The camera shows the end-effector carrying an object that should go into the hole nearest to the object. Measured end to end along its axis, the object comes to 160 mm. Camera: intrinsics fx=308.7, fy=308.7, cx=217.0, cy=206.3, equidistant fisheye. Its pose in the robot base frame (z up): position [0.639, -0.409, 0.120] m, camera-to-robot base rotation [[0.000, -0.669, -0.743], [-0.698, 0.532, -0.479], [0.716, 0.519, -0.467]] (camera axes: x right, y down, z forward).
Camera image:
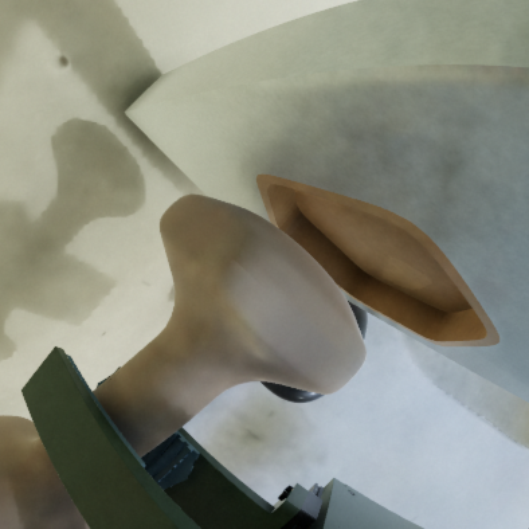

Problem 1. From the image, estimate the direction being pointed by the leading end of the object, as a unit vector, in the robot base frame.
[0.35, -0.93, 0.08]

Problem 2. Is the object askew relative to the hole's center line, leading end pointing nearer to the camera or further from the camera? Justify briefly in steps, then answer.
If it were straight, the object would be seen about 80° from end-on
It's seen about 78° from end-on
Its tail end leans 80 - 78 = 2° nearer to the camera, so its leading end points further from the camera
=> further

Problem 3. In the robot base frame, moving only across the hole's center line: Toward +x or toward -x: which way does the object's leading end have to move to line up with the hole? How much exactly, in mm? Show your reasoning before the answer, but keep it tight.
Move to the right ≈ 20.9 mm, along [-0.07, -0.03, 1.00]
Move further from the camera ≈ -1.7 mm, along [-0.91, -0.40, -0.07]
x: 20.9 × -0.07 + -1.7 × -0.91 = 0.1 mm
=> +x, 0.1 mm

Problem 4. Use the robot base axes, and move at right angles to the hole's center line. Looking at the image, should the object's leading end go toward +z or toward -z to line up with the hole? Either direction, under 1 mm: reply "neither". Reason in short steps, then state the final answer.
Move to the right ≈ 20.9 mm, along [-0.07, -0.03, 1.00]
Move further from the camera ≈ -1.7 mm, along [-0.91, -0.40, -0.07]
z: 20.9 × 1.0 + -1.7 × -0.07 = 21.0 mm
=> +z

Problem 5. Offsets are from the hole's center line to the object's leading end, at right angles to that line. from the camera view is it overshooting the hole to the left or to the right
to the left

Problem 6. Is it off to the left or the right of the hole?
left

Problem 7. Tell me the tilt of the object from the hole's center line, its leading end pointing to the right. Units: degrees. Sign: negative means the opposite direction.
5

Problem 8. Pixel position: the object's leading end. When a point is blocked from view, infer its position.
(296, 259)

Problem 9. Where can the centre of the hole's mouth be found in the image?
(367, 275)

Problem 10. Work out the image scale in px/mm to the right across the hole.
3.2

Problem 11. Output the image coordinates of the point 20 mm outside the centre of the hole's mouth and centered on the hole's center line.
(327, 330)

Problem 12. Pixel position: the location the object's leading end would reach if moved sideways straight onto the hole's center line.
(351, 298)

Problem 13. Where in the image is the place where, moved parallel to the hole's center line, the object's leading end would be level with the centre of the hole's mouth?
(312, 238)
